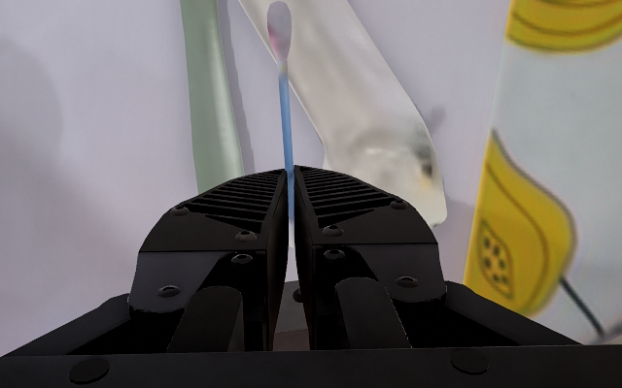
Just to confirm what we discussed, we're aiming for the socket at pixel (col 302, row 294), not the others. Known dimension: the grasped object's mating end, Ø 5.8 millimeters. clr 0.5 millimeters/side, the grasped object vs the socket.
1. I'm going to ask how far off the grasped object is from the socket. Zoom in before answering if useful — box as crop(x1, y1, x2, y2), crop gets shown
crop(200, 130, 390, 320)
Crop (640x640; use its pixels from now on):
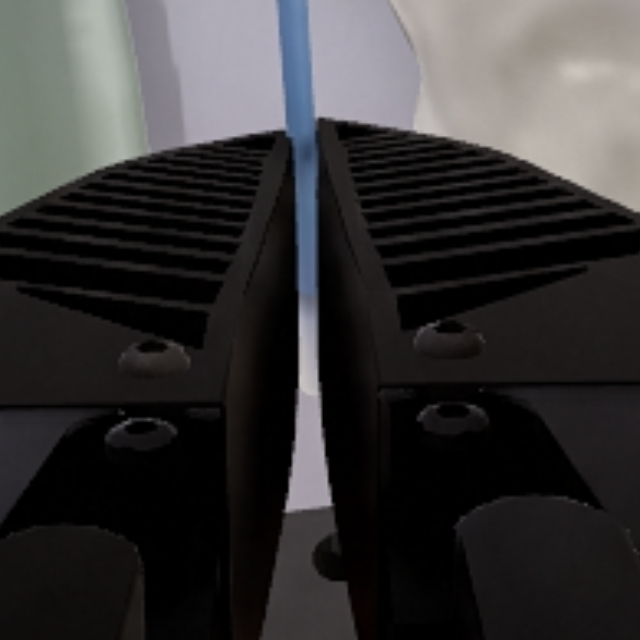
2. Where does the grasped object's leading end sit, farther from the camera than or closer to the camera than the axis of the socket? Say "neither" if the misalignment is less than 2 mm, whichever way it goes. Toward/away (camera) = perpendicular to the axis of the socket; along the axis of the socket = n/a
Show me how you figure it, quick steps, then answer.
Leading end at [318, 387], socket at [345, 555]
Gap along the axis ≈ 16.5 mm
Pushed straight in, it lands at [341, 499]
Its miss has a component of 55.1 px farther from the camera
Scale that way ≈ 7.25 px/mm
Offset = 55.1 / 7.25 = 7.6 mm
Answer: farther
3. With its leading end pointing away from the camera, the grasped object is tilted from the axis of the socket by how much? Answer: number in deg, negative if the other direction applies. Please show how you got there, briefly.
If it were straight, the grasped object would be seen about 47° from end-on
It's seen about 43° from end-on
Its back end leans 47 - 43 = 4° closer to the camera, so its leading end points farther from the camera
Answer: 4
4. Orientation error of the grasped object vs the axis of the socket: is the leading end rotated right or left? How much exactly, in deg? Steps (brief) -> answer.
Leading end at [318, 387]
30 mm back along its center line: [301, 153]
If it were straight, that would be at [268, 142]
The difference has a component of 29.5 px right
At about 11.45 px/mm, that's 29.5 / 11.45 = 2.6 mm
Its back end leans asin(2.6 / 30) = 5° that way, so its leading end points left
Answer: 5 degrees left
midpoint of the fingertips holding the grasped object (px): [307, 272]
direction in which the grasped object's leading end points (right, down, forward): [0.03, 0.75, 0.66]
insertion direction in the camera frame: [0.12, 0.79, 0.60]
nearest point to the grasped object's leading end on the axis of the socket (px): [321, 442]
